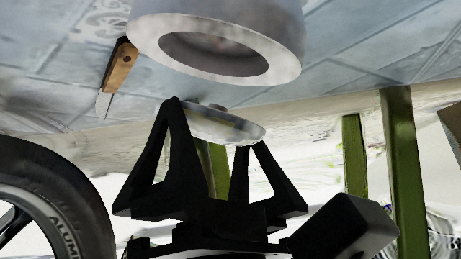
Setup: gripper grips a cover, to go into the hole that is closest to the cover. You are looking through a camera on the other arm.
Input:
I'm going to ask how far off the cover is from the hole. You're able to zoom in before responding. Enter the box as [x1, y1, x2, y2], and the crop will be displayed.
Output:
[60, 0, 290, 230]
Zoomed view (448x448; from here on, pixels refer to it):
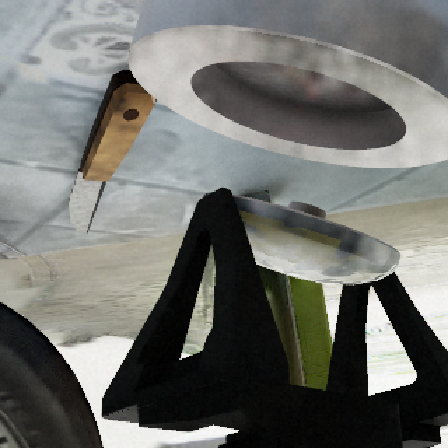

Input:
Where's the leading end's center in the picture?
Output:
(308, 206)

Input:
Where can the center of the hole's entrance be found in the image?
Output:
(298, 110)

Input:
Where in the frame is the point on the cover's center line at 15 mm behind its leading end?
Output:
(296, 244)

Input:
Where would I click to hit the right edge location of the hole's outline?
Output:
(404, 135)

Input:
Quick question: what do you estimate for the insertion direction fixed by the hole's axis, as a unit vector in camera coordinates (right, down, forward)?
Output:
[0.21, -0.96, 0.17]

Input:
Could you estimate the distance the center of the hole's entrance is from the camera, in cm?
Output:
29.7 cm

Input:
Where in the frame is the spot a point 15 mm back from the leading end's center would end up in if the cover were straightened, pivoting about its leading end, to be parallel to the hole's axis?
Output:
(300, 245)

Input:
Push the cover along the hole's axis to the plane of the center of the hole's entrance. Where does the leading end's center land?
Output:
(325, 131)

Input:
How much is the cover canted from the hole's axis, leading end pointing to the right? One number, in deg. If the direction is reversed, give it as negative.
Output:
4

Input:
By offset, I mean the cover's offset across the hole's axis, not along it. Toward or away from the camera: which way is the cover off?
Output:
Away from the camera

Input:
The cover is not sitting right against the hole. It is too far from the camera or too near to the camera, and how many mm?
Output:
Too far from the camera, by 16 mm.

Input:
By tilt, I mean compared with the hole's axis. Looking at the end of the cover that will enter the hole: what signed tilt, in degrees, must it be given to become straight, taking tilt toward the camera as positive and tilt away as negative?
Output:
-5°
